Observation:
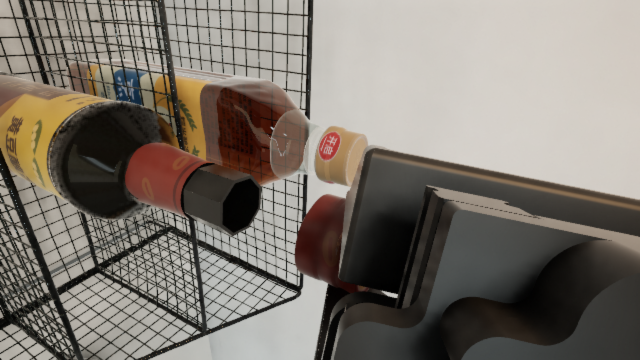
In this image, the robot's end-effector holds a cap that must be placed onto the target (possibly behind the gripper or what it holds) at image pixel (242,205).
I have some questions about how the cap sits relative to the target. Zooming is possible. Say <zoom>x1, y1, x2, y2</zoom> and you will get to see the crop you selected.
<zoom>200, 100, 390, 290</zoom>
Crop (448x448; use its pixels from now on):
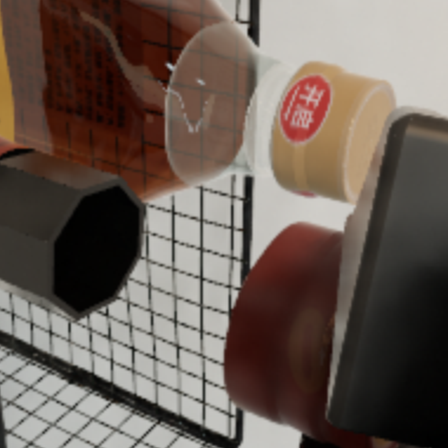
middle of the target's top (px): (99, 249)
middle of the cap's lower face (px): (271, 312)
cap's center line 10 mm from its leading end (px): (325, 332)
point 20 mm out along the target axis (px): (190, 282)
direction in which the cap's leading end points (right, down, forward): [-0.86, -0.24, 0.44]
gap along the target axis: 34.7 mm
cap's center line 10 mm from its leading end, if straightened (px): (325, 332)
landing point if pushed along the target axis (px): (106, 252)
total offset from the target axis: 2.4 mm
